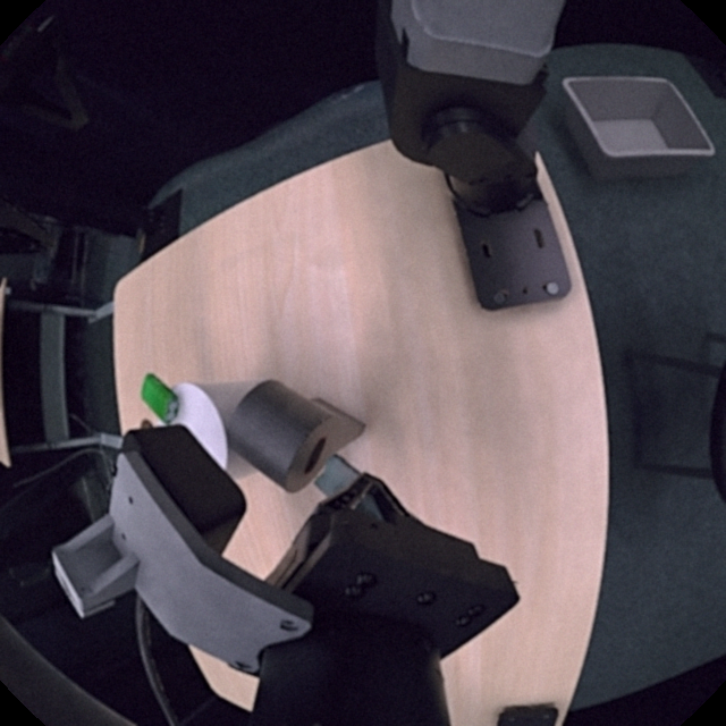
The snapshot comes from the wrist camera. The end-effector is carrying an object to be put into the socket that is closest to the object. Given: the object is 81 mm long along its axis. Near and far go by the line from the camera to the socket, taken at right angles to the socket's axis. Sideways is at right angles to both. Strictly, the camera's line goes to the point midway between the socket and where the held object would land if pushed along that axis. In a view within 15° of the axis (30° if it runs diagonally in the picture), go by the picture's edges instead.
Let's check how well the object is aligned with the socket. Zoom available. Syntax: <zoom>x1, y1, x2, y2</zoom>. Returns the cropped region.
<zoom>270, 390, 410, 530</zoom>
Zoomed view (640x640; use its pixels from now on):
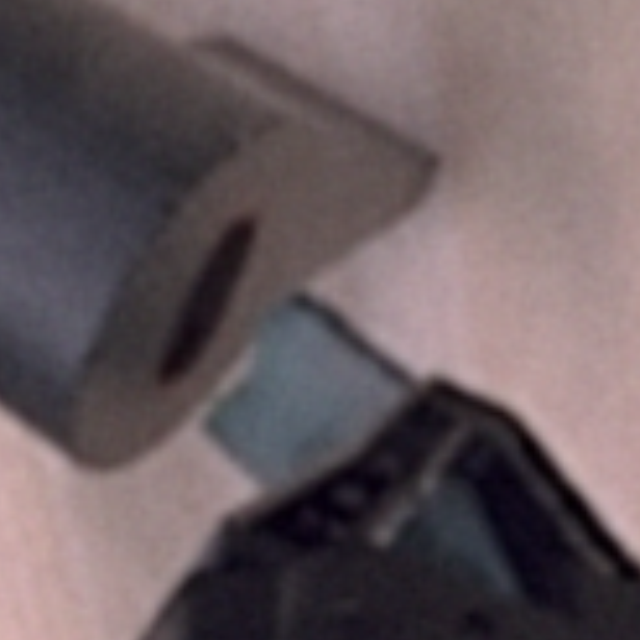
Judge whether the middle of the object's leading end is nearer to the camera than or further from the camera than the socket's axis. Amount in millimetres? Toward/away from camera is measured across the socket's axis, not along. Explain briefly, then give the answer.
Leading end at (255, 359), socket at (208, 302)
Gap along the axis ≈ 9.7 mm
Pushed straight in, it lands at (195, 320)
Its miss has a component of 0.6 px nearer to the camera
Scale that way ≈ 2.47 px/mm
Offset = 0.6 / 2.47 = 0.2 mm
Answer: 0.2 mm nearer
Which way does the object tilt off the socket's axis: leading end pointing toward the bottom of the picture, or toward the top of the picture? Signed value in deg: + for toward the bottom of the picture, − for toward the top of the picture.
-9
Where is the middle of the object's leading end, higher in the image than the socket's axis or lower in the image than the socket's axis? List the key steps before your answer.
Leading end at (255, 359), socket at (208, 302)
Gap along the axis ≈ 9.7 mm
Pushed straight in, it lands at (195, 320)
Its miss has a component of 22.5 px toward the bottom of the picture
Scale that way ≈ 7.51 px/mm
Offset = 22.5 / 7.51 = 3.0 mm
Answer: lower
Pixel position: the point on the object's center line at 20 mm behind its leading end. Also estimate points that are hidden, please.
(368, 461)
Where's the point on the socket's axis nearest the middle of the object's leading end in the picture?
(267, 340)
